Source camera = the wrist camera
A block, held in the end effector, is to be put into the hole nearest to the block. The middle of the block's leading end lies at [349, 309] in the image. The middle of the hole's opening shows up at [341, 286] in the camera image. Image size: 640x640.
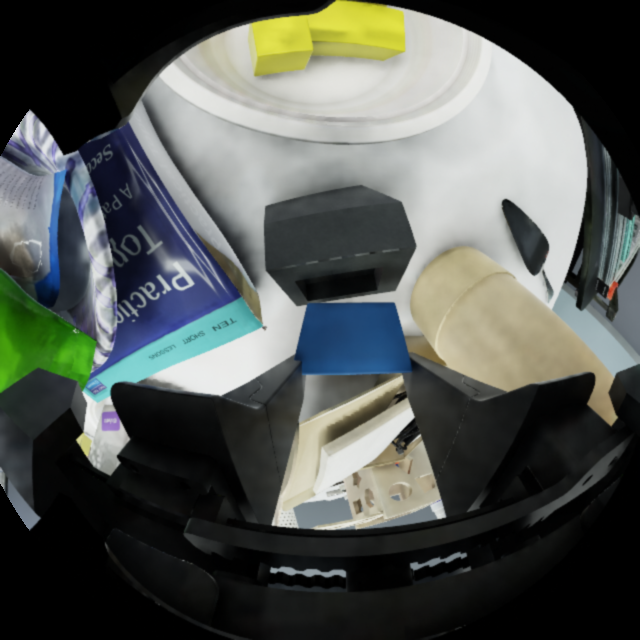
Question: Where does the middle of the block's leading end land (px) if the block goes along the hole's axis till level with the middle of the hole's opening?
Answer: [343, 277]
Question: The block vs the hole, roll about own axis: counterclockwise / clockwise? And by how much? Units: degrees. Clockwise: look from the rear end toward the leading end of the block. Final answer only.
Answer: Clockwise, 4°
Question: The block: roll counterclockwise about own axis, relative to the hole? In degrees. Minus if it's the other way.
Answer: -4
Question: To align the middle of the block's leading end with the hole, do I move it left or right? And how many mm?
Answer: Left, 2.1 mm
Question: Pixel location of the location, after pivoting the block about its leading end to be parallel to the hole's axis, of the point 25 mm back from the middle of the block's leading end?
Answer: [357, 363]
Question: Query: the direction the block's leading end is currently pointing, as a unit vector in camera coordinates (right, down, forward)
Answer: [0.00, -0.99, 0.14]
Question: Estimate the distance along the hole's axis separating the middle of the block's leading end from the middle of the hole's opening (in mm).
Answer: 16.1 mm
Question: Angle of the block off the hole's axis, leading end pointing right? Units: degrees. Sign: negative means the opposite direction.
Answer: 8
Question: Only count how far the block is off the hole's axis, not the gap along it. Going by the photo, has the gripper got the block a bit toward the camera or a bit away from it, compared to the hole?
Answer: A bit toward the camera, 11.2 mm.
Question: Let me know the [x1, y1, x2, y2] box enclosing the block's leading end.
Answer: [306, 301, 396, 315]
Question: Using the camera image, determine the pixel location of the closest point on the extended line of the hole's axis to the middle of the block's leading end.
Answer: [345, 315]
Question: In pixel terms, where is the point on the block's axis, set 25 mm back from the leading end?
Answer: [349, 363]
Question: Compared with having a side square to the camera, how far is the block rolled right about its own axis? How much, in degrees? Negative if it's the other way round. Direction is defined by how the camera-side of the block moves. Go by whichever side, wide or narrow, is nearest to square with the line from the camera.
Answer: 4
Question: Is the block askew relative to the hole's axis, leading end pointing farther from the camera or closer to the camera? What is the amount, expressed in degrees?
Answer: Closer, 4°
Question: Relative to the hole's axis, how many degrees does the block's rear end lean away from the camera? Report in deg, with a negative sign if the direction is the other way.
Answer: 4
